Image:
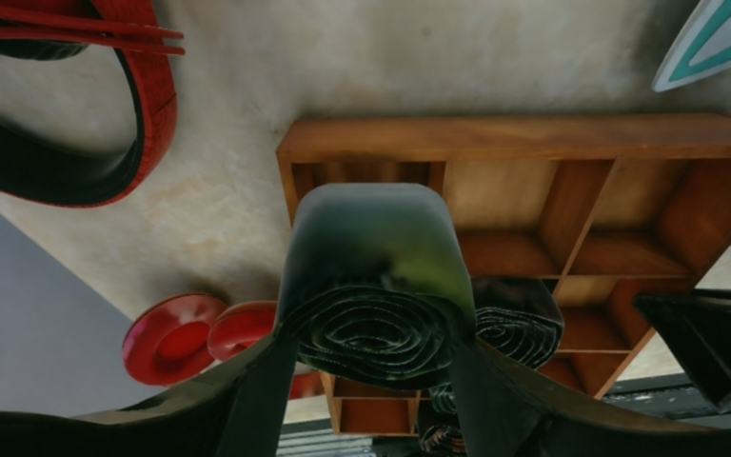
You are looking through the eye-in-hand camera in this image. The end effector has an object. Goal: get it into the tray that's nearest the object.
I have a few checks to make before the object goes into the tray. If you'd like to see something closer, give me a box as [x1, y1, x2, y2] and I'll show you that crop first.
[200, 110, 530, 440]
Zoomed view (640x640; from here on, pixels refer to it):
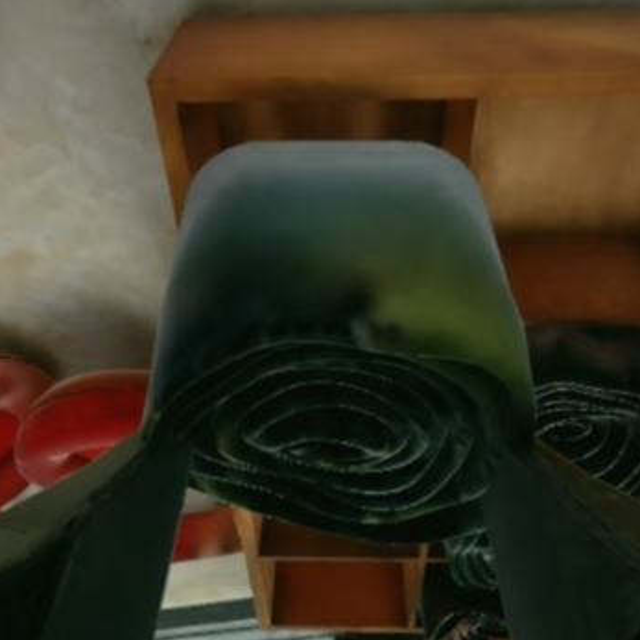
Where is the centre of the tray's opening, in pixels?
[328, 223]
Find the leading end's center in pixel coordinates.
[333, 255]
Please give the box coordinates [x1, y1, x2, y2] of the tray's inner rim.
[175, 97, 478, 319]
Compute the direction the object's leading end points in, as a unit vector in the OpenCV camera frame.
[0.03, -0.67, 0.74]
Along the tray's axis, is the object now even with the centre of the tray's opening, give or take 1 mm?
No
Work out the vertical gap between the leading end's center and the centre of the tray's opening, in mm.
16 mm
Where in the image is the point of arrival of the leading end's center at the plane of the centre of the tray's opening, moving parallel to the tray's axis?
[334, 221]
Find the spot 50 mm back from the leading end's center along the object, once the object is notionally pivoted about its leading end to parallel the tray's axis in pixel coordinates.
[330, 400]
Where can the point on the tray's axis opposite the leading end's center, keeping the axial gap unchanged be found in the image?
[327, 257]
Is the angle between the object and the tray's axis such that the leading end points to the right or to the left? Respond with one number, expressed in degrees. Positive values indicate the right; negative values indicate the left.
0
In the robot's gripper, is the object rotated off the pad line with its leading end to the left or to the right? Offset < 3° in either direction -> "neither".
neither
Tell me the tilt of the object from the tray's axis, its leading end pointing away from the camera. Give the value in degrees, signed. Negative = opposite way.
-5
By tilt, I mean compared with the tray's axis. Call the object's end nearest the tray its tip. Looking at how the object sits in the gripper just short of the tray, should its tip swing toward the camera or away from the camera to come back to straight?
Its tip should swing 5° away from the camera.
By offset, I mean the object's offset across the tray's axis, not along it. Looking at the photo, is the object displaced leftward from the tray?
No
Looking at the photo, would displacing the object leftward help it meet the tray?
Yes
